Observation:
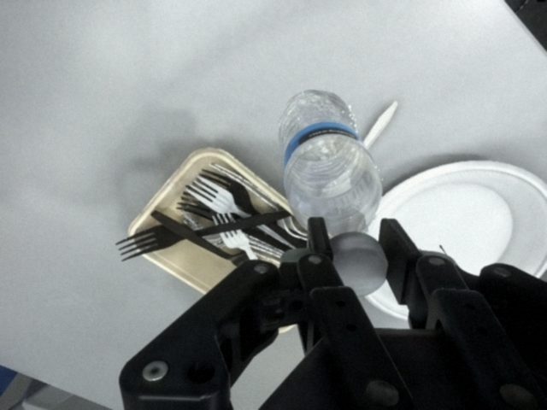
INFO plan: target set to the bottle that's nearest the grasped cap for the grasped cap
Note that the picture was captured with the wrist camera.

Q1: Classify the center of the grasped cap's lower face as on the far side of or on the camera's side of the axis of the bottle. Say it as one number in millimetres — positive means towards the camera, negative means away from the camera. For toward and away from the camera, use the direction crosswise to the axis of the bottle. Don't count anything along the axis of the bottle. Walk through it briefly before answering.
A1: Leading end at (350, 256), bottle at (345, 235)
Gap along the axis ≈ 25.7 mm
Pushed straight on, it lands at (341, 226)
Its miss has a component of 9.6 px towards the camera
Scale that way ≈ 1.56 px/mm
Offset = 9.6 / 1.56 = 6.2 mm
So: 6.2
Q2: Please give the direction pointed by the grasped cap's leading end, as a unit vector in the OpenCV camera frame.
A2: [0.00, -0.51, 0.86]
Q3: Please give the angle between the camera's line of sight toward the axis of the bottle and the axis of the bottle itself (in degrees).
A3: 36
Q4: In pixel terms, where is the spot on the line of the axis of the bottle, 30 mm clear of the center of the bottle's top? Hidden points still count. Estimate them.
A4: (355, 272)
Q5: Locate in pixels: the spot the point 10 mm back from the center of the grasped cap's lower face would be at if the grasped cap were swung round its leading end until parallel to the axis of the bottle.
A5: (354, 271)
